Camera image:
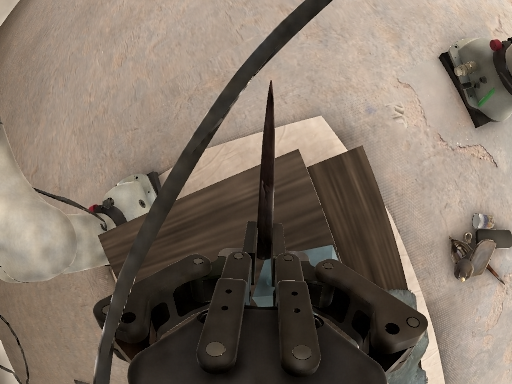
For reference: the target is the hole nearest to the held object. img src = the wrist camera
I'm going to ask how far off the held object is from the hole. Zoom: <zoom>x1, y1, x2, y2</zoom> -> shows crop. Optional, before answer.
<zoom>170, 160, 330, 320</zoom>
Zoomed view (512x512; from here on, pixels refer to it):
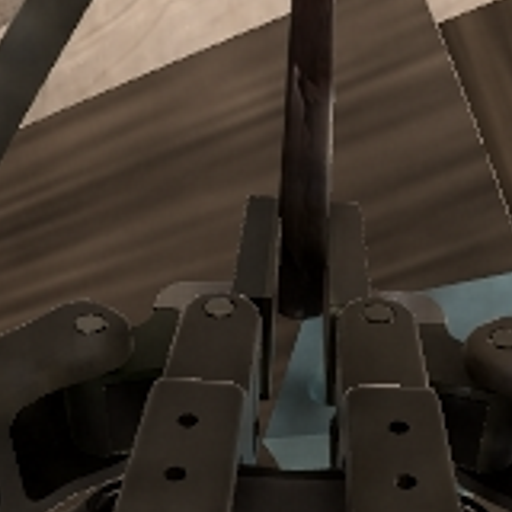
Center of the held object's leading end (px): [299, 305]
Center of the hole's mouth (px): [340, 376]
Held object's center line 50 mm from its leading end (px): [310, 75]
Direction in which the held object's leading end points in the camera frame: [-0.03, 0.91, 0.41]
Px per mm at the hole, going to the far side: 3.0
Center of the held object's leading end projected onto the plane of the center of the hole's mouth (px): [339, 376]
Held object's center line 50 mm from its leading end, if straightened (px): [185, 99]

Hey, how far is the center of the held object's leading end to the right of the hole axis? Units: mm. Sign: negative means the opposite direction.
-0.1

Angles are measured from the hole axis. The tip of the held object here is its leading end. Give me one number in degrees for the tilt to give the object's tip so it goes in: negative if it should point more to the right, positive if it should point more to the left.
-25°

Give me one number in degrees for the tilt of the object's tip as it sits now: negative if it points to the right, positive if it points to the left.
+25°
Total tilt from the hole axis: 26°
